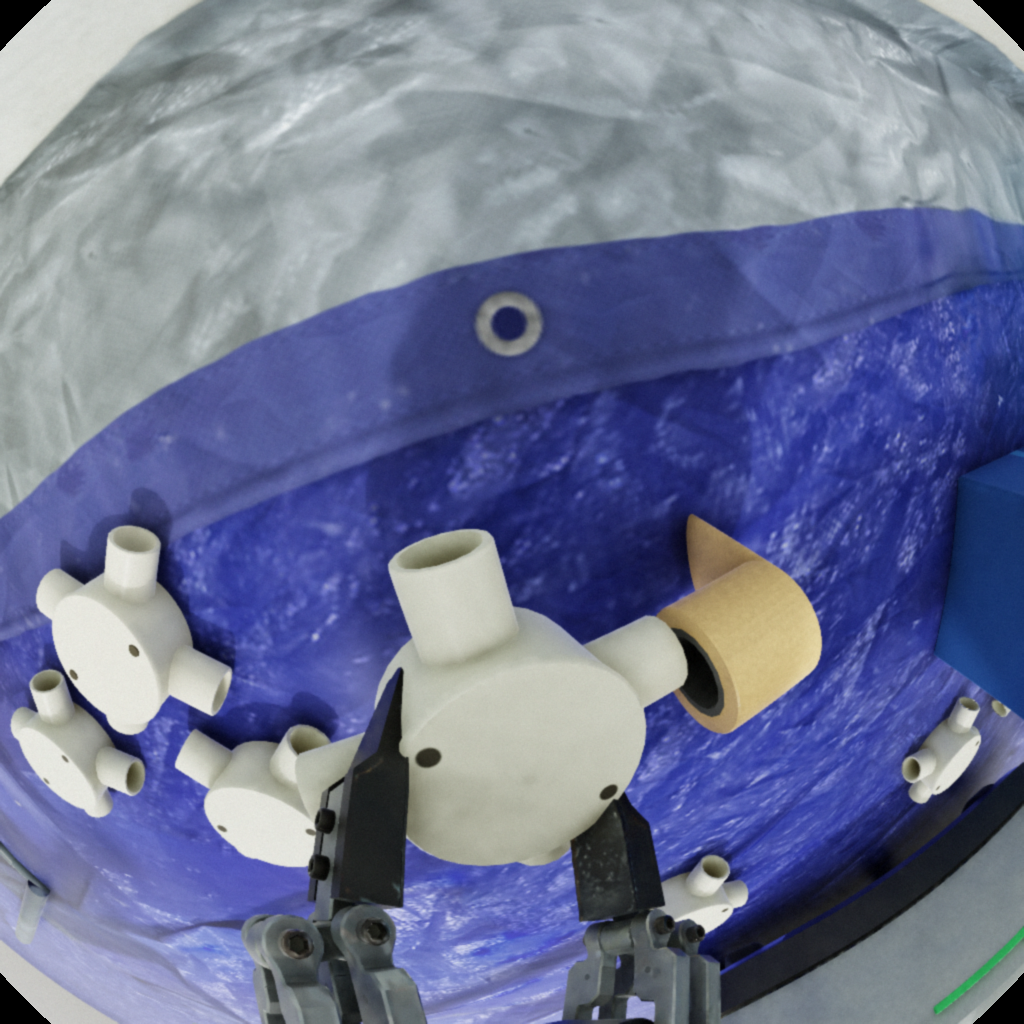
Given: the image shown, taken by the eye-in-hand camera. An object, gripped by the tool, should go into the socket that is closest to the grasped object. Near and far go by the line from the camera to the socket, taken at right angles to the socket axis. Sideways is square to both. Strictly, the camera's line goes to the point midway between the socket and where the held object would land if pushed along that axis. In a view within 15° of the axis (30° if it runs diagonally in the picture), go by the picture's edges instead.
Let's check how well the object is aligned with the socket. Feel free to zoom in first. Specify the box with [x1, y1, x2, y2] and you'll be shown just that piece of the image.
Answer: [310, 410, 750, 850]
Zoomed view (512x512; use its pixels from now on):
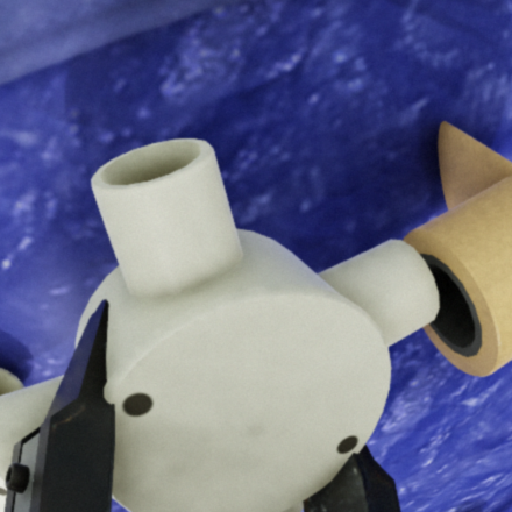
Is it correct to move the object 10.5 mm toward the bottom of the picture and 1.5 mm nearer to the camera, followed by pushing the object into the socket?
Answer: No. Tilt the object's rear end 4.5° further from the camera, pivoting on its leading end. Then make that move, and guide it straight in.
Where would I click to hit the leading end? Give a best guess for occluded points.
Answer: [411, 280]
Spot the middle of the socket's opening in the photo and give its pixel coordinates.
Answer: [444, 306]
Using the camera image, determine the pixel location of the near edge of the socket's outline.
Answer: [464, 296]
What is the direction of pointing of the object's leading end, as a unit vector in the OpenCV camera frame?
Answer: [0.91, -0.31, 0.28]
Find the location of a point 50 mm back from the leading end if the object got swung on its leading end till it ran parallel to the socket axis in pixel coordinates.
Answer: [237, 366]
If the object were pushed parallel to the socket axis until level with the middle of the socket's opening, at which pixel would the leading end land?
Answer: [423, 273]
